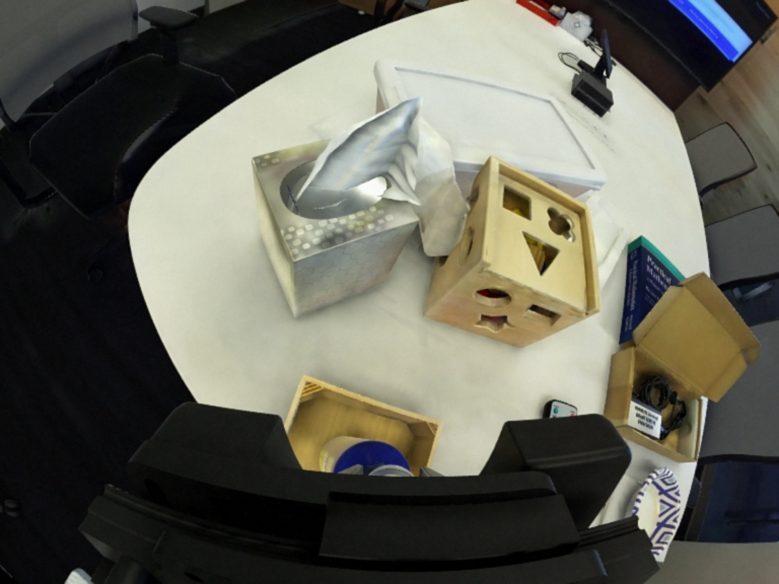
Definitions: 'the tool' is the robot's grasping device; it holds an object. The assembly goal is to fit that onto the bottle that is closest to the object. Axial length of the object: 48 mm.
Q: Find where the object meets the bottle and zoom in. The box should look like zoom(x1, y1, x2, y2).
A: zoom(330, 420, 440, 530)
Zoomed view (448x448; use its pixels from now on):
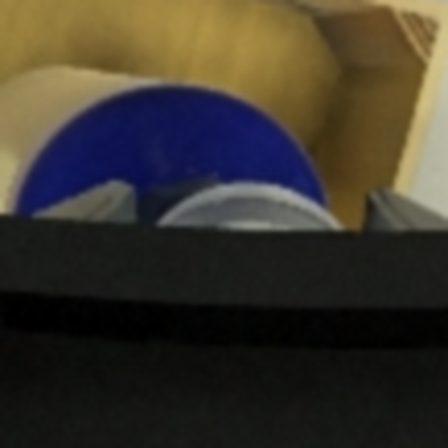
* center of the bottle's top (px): (213, 267)
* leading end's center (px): (248, 292)
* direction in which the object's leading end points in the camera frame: [0.00, 0.40, 0.92]
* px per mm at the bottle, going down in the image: 6.9
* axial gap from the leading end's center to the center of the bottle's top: 17.6 mm
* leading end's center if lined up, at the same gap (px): (247, 288)
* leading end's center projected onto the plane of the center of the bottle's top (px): (214, 271)
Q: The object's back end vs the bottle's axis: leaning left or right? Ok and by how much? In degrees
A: left, 14.9°
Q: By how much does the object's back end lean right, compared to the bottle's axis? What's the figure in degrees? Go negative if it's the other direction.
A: -14.9
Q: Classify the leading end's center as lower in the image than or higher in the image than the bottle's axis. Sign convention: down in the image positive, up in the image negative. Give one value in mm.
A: 0.6
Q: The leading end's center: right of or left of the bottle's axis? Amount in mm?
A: right, 0.1 mm
